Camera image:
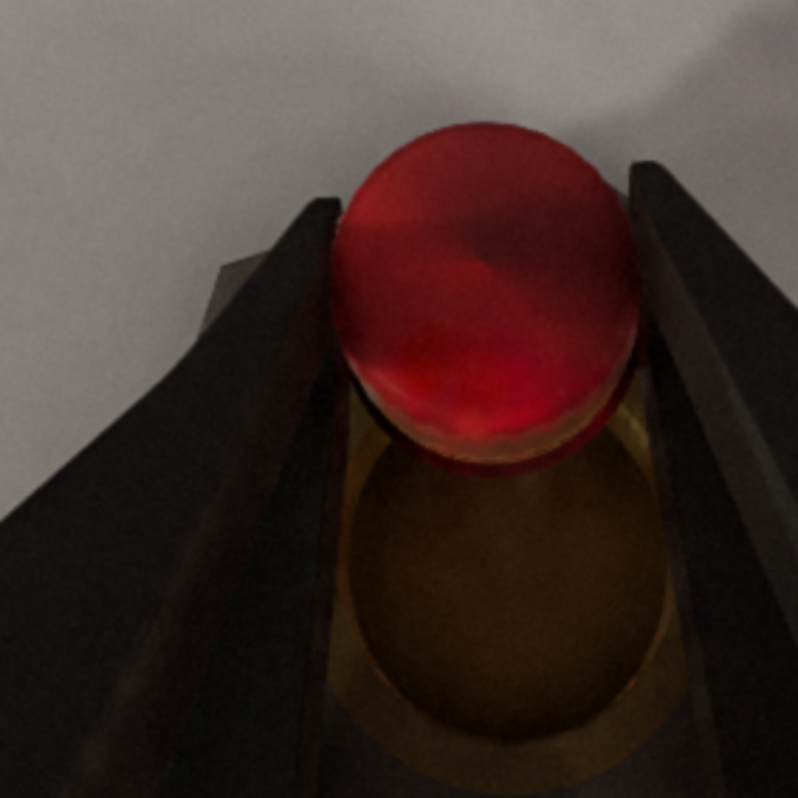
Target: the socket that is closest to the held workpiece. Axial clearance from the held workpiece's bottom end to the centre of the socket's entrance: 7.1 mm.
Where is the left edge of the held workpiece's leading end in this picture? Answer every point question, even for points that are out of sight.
[342, 317]
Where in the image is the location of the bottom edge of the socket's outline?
[510, 741]
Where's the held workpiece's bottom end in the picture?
[490, 315]
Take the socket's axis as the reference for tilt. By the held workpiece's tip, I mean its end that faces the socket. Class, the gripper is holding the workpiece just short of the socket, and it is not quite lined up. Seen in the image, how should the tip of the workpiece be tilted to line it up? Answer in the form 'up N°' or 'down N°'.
down 7°
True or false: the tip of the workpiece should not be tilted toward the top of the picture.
True
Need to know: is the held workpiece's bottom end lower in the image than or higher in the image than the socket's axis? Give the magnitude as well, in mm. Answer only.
higher, 20.1 mm
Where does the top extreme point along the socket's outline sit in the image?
[502, 354]
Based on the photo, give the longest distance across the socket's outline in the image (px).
387 px
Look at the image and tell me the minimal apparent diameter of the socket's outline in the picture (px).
346 px
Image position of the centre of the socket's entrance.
[506, 529]
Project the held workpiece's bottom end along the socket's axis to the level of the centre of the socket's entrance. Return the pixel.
[492, 336]
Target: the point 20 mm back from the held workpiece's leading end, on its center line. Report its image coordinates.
[485, 268]
